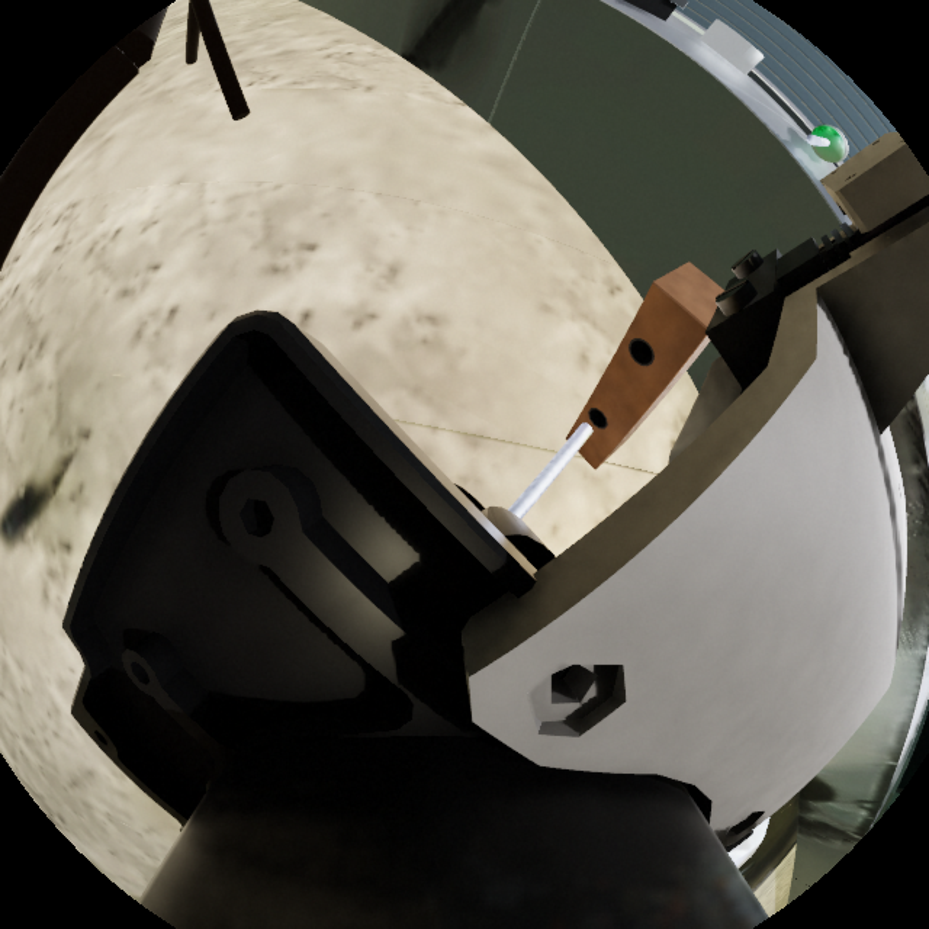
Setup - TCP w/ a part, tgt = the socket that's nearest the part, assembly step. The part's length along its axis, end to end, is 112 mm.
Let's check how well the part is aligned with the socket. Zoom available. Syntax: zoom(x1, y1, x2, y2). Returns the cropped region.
zoom(490, 350, 640, 500)
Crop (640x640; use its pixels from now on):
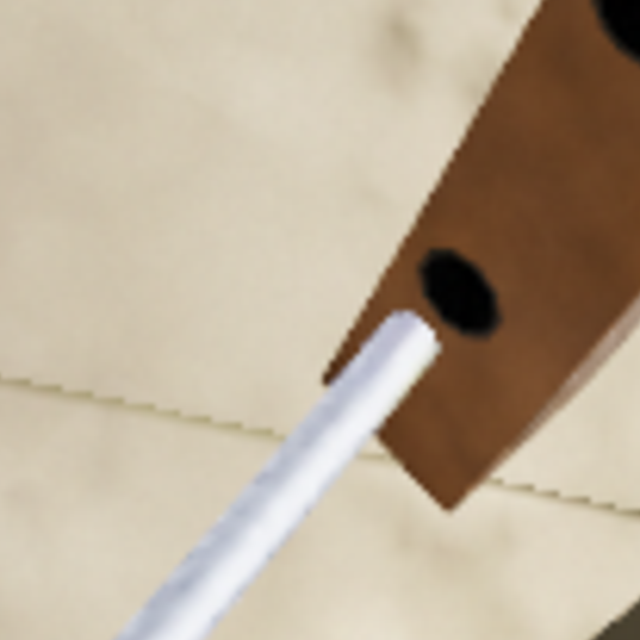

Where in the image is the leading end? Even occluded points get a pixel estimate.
(413, 334)

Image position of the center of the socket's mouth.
(459, 294)

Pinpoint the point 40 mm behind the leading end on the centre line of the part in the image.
(183, 613)

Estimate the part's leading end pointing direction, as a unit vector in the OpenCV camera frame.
[0.66, -0.65, 0.38]

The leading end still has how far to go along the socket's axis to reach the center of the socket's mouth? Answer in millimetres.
8.8 mm

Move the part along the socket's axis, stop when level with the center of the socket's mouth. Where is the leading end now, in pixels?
(467, 289)

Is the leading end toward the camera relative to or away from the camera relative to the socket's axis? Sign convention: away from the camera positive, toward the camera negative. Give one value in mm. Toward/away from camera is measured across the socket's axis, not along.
-1.5

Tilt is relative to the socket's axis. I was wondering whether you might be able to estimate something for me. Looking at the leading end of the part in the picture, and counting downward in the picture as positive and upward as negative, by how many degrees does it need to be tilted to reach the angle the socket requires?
+8.6°

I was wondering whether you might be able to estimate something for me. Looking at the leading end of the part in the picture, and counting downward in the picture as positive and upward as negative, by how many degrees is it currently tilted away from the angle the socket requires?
-8.6°

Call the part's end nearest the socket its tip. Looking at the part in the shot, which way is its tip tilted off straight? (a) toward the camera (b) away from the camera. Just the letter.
b

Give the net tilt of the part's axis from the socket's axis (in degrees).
9.7 degrees
